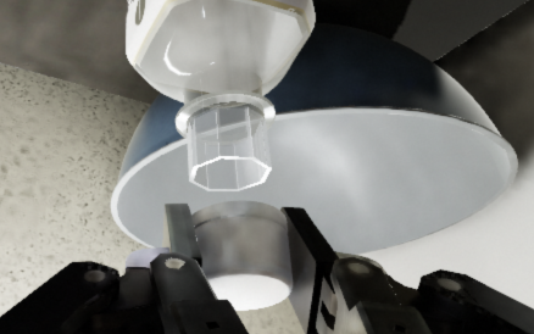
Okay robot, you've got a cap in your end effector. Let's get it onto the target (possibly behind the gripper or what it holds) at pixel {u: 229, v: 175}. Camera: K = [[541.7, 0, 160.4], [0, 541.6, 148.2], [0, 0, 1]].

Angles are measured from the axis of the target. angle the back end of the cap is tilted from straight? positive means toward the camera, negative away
+8°
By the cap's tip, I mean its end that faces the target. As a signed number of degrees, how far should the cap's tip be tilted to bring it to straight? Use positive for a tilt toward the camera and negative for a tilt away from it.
+8°
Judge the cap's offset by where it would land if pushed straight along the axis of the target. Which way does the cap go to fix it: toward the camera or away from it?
Toward the camera, 4.1 mm.
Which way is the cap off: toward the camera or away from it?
Away from the camera, 4.1 mm.
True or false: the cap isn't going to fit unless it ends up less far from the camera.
True
